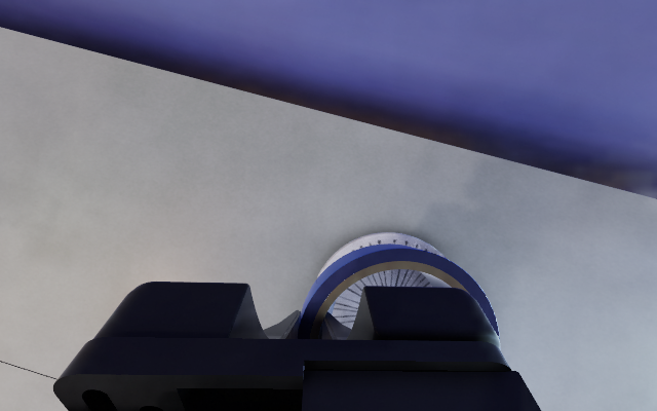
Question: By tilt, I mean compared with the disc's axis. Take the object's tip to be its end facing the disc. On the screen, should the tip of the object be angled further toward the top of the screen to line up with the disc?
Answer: No
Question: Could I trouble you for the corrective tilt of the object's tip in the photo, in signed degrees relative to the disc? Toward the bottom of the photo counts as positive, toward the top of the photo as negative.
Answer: +5°
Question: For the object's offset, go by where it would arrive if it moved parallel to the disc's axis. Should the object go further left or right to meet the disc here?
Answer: right
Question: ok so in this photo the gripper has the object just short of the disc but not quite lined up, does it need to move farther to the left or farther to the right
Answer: farther to the right
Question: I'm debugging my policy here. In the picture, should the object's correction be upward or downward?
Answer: Upward
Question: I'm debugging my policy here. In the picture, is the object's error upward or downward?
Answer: Downward
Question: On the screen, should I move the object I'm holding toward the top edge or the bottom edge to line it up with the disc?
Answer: top
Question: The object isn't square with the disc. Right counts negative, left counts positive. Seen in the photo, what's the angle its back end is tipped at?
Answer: -4°
